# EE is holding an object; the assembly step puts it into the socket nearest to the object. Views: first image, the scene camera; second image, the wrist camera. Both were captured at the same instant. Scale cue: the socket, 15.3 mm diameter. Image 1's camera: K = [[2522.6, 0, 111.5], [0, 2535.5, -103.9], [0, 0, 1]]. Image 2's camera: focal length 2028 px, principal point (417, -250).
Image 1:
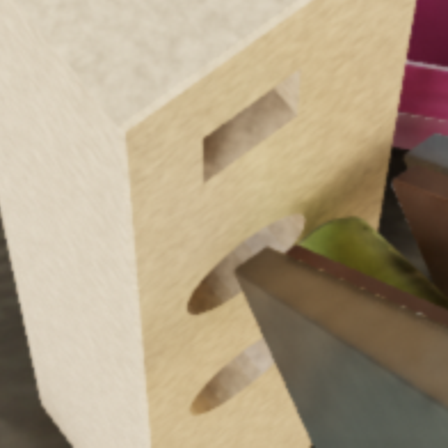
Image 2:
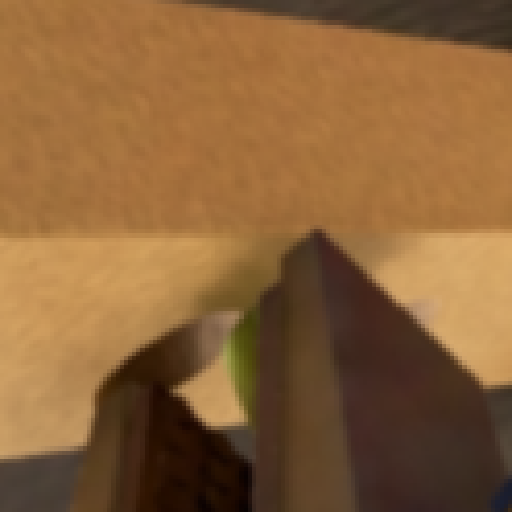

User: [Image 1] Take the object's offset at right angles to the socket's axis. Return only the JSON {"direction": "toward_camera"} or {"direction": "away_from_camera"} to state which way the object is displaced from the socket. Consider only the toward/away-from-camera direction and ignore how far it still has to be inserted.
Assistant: {"direction": "away_from_camera"}
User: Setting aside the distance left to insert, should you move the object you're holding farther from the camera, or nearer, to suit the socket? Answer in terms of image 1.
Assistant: Nearer
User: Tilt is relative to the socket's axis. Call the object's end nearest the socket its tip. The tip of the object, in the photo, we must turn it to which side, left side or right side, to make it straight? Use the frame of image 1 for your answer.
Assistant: right
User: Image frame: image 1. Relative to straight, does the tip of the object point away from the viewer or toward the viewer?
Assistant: away
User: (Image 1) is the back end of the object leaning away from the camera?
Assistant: no
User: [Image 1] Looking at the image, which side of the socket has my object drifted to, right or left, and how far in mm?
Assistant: Right, 6 mm
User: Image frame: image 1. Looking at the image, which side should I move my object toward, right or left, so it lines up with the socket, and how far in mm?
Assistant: Left, 6 mm
